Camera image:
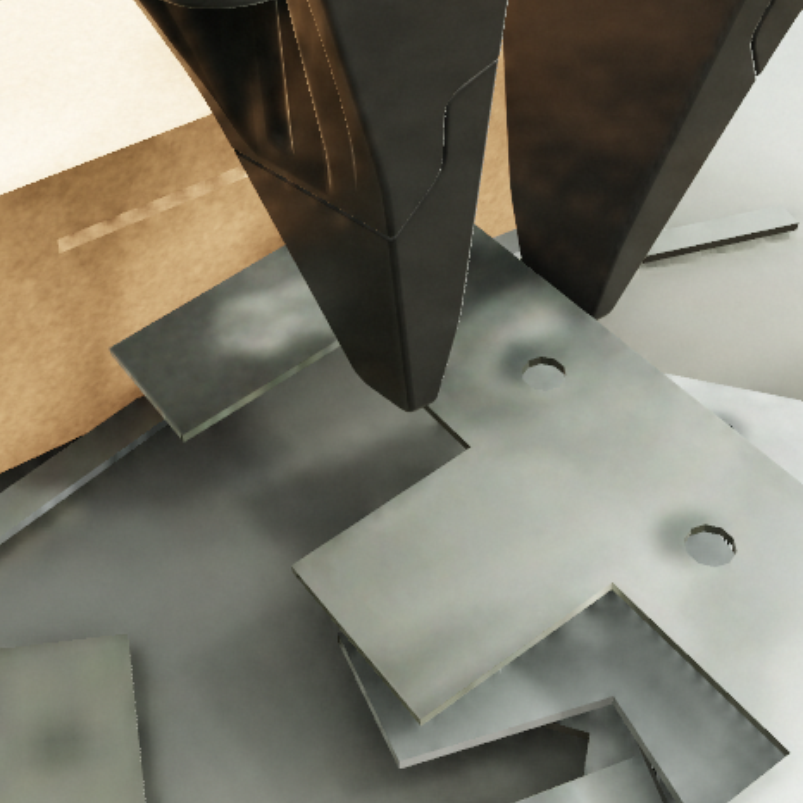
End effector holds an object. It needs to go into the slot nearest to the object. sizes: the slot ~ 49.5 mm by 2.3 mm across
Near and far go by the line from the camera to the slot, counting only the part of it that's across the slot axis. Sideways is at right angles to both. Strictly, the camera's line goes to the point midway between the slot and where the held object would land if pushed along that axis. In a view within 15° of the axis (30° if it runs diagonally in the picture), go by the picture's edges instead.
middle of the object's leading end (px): [264, 260]
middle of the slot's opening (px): [219, 181]
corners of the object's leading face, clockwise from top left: [108, 347], [409, 171], [409, 179], [111, 354]
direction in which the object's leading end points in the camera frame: [-0.51, -0.54, 0.67]
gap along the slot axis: 11.6 mm
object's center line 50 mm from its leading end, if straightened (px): [526, 502]
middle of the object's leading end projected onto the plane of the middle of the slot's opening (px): [217, 216]
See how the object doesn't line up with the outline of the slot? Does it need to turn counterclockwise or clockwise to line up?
clockwise
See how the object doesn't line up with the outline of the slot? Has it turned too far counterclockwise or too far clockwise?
counterclockwise
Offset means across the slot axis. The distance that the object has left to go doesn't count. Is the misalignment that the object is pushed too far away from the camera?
Yes
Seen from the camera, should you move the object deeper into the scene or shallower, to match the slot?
Shallower
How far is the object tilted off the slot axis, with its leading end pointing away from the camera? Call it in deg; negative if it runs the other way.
-2
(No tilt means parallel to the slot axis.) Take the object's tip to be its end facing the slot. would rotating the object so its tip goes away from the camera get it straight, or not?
yes
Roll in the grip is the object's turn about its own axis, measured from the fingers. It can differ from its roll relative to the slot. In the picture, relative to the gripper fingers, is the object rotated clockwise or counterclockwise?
It's rotated counterclockwise.
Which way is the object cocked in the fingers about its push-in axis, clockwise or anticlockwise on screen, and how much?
anticlockwise, 9°
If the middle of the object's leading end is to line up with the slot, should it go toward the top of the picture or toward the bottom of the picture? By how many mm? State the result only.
up, 3.7 mm
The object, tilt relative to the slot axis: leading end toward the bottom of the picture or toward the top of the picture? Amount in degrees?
up, 1°
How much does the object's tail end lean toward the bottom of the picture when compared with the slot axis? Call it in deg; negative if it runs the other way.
1
